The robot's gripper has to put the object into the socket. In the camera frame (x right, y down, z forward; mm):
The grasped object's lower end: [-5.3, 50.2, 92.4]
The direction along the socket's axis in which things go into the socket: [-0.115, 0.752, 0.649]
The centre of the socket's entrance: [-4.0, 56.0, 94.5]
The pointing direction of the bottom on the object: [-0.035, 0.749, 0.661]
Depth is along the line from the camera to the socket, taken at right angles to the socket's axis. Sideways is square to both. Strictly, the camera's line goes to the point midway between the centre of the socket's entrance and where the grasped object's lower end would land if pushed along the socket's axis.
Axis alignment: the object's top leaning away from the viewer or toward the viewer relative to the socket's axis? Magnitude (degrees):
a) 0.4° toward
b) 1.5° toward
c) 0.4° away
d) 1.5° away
b
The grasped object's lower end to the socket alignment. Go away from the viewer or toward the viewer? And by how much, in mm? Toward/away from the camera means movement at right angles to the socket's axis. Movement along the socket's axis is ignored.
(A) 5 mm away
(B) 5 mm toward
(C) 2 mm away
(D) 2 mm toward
D
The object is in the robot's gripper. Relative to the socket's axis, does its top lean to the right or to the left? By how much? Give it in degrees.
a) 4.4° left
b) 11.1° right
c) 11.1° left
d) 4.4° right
a
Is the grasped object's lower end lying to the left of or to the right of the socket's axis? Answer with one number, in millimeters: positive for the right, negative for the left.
-2
